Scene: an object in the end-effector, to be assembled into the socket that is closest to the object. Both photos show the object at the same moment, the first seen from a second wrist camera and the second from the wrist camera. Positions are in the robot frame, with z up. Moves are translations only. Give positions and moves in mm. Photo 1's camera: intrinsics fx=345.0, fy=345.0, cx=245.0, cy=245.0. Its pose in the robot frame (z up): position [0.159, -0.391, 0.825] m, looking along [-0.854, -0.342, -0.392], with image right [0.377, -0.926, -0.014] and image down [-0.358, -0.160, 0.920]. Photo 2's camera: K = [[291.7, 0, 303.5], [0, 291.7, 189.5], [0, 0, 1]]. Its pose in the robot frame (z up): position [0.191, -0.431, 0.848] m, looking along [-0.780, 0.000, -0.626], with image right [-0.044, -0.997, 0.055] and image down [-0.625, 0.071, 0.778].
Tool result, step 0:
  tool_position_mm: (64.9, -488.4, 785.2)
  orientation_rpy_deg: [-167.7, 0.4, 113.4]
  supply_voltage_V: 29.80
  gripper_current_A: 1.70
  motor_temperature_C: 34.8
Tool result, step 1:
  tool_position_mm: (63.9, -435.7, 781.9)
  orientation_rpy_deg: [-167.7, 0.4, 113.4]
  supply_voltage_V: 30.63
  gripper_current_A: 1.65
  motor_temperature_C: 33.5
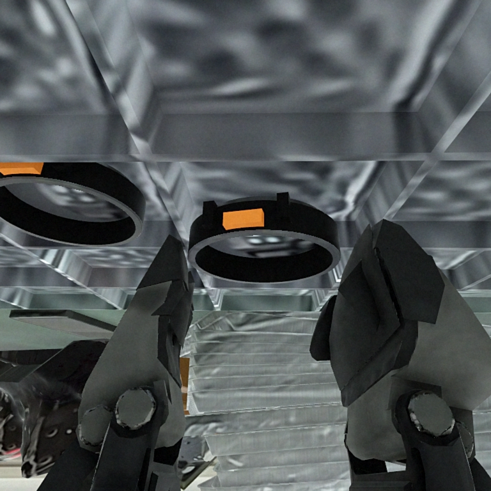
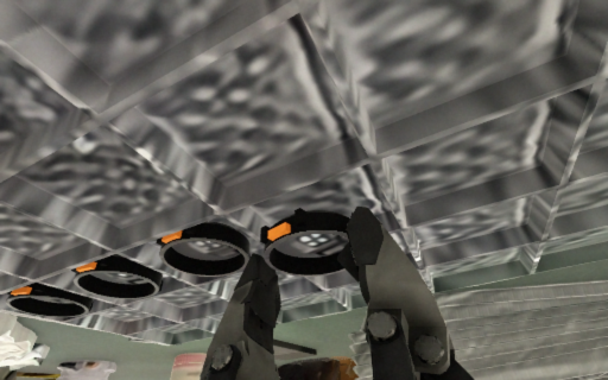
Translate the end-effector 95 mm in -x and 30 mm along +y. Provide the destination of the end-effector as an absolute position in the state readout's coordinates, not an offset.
(-31.1, -405.7, 781.9)
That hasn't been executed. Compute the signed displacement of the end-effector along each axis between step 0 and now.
(-1.0, 52.7, -3.3)
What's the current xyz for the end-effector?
(63.9, -435.7, 781.9)
